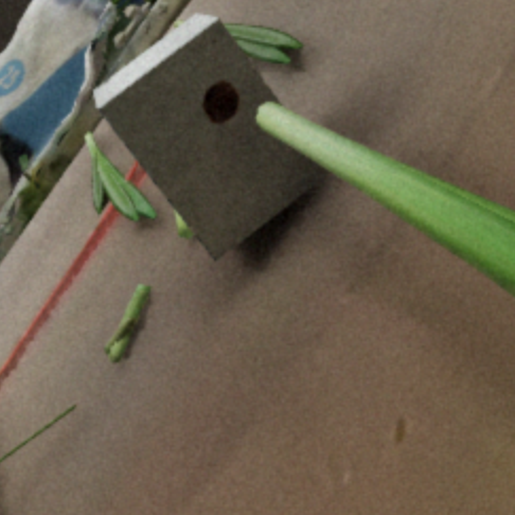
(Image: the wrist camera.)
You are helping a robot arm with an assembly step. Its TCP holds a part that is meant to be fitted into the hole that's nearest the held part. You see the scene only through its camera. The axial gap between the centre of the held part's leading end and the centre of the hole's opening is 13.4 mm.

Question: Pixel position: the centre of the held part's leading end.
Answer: [267, 115]

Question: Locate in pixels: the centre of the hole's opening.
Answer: [221, 102]

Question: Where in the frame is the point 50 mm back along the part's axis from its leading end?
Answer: [353, 164]

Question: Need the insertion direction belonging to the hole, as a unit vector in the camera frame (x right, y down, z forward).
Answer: [-0.22, -0.08, 0.97]

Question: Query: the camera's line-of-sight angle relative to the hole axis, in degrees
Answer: 10 degrees

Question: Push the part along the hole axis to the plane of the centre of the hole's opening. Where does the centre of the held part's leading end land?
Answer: [253, 106]

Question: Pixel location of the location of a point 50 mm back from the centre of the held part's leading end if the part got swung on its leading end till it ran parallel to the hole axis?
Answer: [345, 164]

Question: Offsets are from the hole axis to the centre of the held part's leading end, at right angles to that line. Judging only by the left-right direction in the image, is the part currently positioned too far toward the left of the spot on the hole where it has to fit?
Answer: No
